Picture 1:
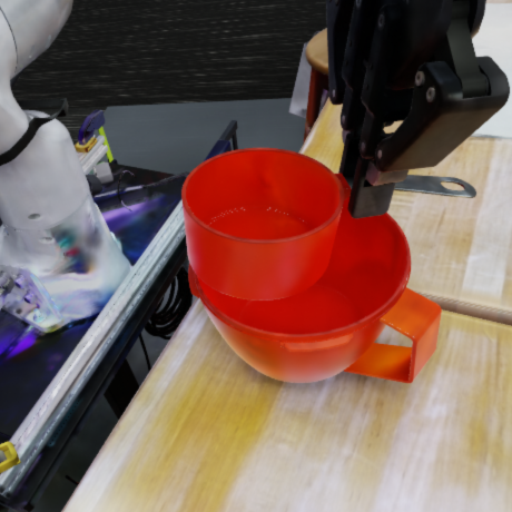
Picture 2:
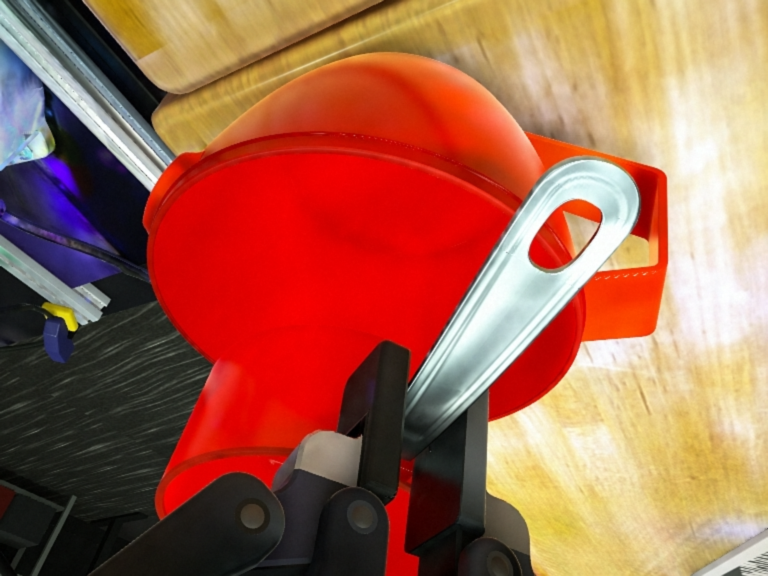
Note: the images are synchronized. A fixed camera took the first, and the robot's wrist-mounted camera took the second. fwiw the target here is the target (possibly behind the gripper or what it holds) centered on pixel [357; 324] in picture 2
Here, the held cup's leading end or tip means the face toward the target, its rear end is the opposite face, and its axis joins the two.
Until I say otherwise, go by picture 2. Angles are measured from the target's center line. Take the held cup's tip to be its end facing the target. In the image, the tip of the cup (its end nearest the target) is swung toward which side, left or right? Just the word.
left

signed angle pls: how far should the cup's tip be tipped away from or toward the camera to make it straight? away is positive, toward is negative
-7°

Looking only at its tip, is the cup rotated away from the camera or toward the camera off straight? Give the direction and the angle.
Away from the camera, 7°

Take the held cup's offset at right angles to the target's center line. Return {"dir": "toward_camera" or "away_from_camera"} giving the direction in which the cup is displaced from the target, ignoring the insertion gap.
{"dir": "away_from_camera"}

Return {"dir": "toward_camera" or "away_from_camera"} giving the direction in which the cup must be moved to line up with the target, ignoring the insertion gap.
{"dir": "toward_camera"}
